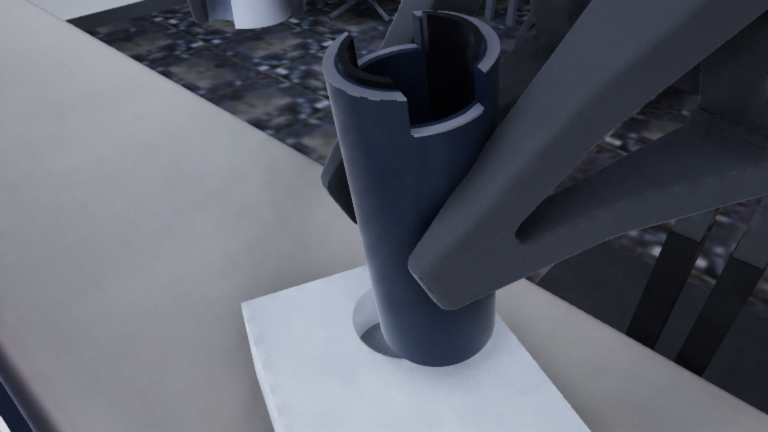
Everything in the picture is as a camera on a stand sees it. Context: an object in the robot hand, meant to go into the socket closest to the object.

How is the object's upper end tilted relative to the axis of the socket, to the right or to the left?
left

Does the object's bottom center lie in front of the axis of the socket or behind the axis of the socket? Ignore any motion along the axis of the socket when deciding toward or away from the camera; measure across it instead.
in front

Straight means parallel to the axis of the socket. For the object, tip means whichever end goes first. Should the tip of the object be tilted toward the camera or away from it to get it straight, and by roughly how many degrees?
Toward the camera, 6°

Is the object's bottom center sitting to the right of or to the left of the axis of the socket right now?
right

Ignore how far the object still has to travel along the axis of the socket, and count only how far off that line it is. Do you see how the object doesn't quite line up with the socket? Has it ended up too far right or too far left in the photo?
It's ended up too far right.
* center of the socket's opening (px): (403, 316)
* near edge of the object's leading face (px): (435, 369)
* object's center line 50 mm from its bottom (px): (416, 116)
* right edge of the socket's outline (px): (455, 320)
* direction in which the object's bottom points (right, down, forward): [0.13, 0.71, 0.69]
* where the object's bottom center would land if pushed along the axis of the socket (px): (433, 360)
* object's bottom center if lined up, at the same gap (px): (405, 275)
